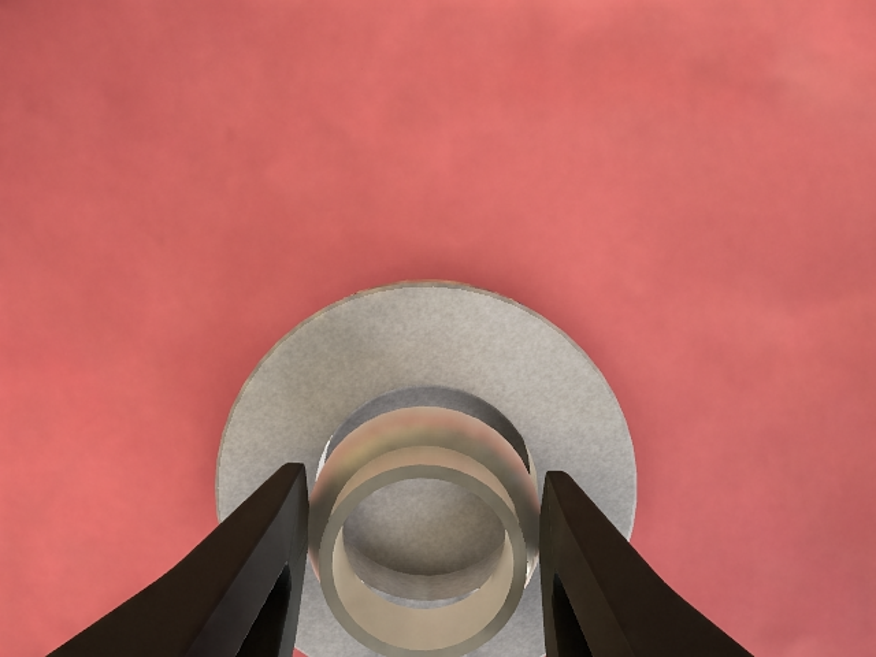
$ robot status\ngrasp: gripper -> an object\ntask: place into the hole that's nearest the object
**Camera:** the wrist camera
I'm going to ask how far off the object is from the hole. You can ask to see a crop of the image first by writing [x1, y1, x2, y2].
[210, 187, 680, 657]
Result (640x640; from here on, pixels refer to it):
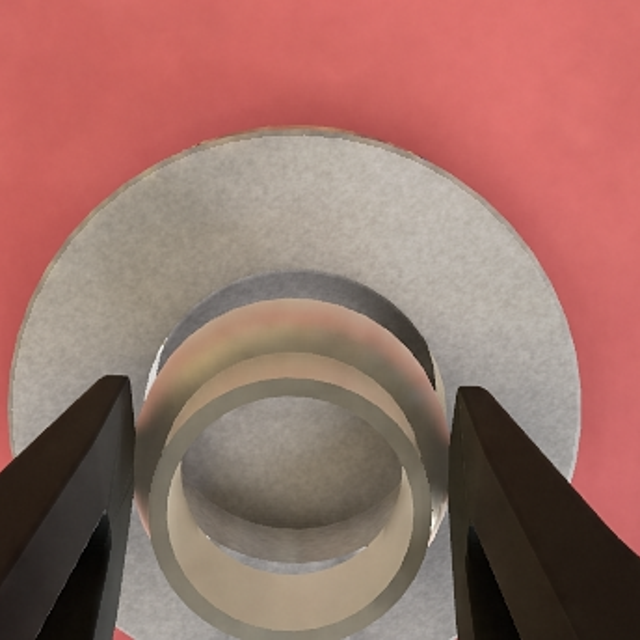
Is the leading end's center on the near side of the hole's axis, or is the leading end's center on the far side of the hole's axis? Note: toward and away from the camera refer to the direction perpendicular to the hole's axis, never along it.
Near side
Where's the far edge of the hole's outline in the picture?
(291,563)
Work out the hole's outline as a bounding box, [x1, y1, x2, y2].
[143, 269, 445, 562]
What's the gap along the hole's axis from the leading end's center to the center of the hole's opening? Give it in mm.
17.1 mm
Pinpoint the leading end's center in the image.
(292,448)
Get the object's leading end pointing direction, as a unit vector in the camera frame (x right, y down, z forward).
[-0.01, -0.13, 0.99]
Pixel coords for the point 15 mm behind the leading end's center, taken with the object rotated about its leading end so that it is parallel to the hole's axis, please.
(290,499)
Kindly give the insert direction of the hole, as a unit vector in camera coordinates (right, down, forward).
[-0.01, -0.11, 0.99]
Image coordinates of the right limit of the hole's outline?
(446,422)
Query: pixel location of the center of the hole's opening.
(295,418)
